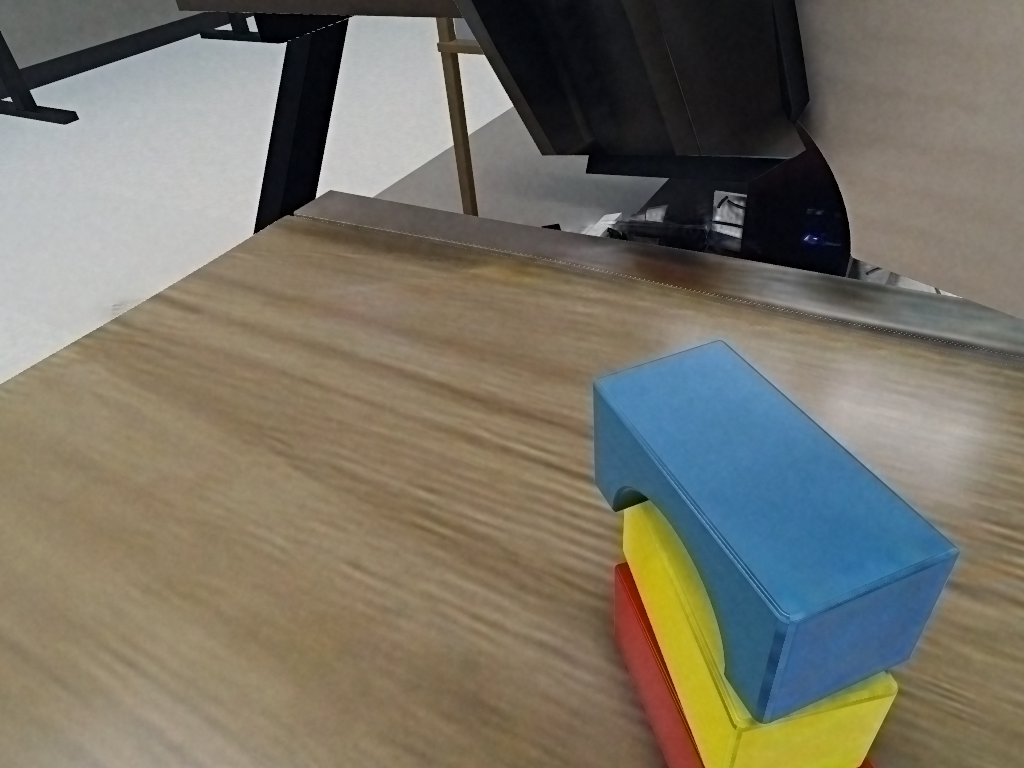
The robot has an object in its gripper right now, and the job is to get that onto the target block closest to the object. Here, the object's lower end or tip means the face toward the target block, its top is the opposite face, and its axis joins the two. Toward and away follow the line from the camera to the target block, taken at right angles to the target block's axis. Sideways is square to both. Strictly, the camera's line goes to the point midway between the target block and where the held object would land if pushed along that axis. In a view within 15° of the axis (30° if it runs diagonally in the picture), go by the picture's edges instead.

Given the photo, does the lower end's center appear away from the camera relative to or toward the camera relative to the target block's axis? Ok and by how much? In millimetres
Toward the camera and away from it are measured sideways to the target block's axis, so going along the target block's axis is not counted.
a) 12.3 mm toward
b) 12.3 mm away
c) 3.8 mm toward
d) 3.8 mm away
a
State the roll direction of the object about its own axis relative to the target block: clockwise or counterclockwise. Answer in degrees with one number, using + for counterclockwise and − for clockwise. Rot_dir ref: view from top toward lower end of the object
+14
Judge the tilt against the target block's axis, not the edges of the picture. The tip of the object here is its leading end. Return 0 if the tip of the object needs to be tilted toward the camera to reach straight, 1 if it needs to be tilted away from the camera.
0
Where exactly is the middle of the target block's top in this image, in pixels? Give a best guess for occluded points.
(748, 450)
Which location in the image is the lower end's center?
(810, 148)
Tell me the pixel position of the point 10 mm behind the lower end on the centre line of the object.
(815, 53)
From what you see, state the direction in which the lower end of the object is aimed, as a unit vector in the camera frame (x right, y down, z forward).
[0.22, 0.73, 0.65]
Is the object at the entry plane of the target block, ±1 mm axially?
no
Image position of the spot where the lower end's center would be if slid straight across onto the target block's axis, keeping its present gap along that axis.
(802, 109)
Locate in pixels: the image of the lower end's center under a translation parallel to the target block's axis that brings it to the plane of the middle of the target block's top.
(748, 504)
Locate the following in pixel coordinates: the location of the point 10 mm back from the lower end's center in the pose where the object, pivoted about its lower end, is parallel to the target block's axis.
(827, 49)
